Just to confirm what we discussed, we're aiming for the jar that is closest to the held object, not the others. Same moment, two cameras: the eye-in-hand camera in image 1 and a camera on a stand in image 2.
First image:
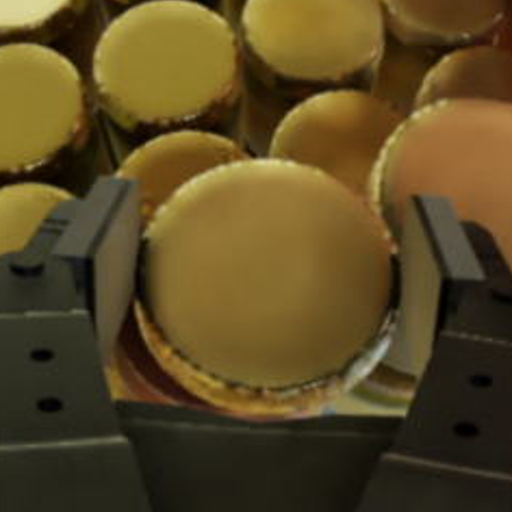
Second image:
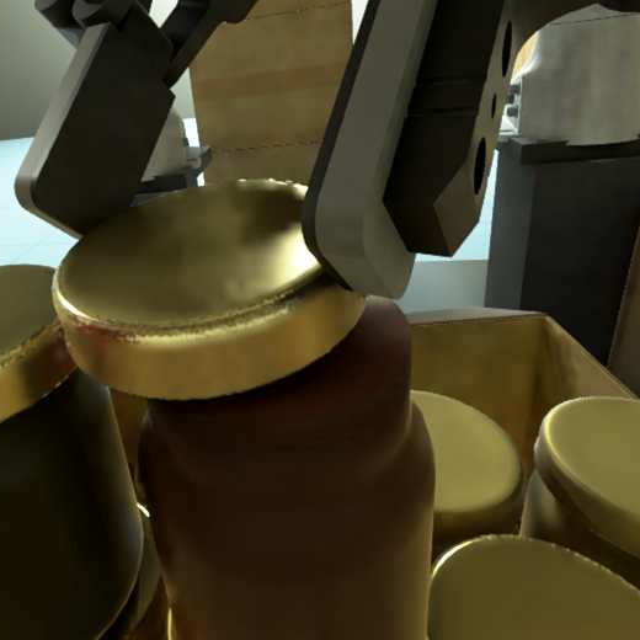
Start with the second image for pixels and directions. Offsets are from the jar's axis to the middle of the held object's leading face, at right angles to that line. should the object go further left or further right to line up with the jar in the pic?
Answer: further right
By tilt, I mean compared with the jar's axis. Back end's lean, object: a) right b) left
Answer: b
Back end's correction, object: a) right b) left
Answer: a
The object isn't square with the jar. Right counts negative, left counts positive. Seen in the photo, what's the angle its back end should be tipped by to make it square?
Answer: -4°
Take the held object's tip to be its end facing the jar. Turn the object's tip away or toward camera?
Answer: toward
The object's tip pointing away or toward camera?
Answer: away
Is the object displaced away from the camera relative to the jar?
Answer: Yes
